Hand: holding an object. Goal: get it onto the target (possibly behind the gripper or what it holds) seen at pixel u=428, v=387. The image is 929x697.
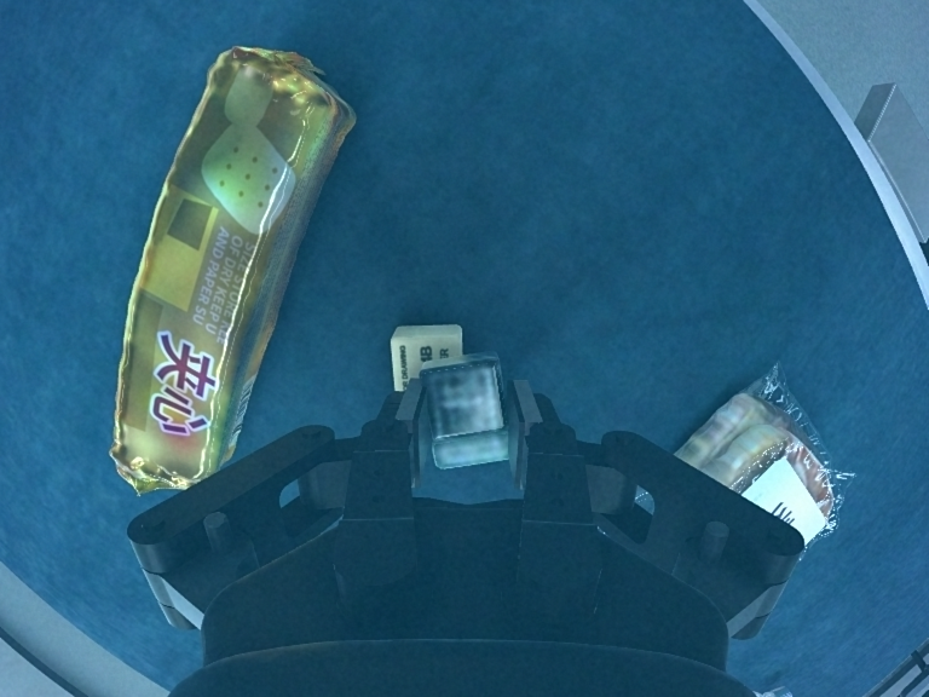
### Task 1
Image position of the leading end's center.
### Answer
[467, 402]
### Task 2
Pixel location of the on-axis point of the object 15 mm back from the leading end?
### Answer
[467, 415]
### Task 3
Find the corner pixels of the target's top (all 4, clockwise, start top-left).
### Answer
[390, 338], [460, 336], [463, 432], [398, 433]
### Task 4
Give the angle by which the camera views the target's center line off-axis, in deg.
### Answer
25°
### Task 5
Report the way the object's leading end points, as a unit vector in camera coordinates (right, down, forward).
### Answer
[0.01, -0.18, 0.98]
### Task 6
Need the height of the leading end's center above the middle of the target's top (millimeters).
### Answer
6.1 mm
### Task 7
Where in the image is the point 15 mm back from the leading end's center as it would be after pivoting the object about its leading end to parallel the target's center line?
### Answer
[467, 422]
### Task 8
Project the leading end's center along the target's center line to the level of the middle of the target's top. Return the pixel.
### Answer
[467, 395]
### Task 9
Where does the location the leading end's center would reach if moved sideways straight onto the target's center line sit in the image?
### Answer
[426, 394]
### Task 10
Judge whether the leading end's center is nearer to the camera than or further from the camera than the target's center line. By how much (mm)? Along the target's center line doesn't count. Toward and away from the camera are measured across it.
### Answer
Further, 1.7 mm
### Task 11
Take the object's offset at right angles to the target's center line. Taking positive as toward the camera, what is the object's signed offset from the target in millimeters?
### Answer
-1.7 mm
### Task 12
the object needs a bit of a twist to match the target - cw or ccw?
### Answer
cw
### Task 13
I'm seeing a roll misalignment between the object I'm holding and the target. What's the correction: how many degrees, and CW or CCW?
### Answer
8° CW
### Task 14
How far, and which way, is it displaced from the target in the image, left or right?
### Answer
14.8 mm right
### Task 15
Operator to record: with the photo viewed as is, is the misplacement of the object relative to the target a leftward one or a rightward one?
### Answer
Rightward
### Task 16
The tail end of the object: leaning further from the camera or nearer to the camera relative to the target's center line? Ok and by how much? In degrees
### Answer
Nearer, 9°
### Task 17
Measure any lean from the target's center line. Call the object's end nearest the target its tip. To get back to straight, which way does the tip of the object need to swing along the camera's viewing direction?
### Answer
Toward the camera
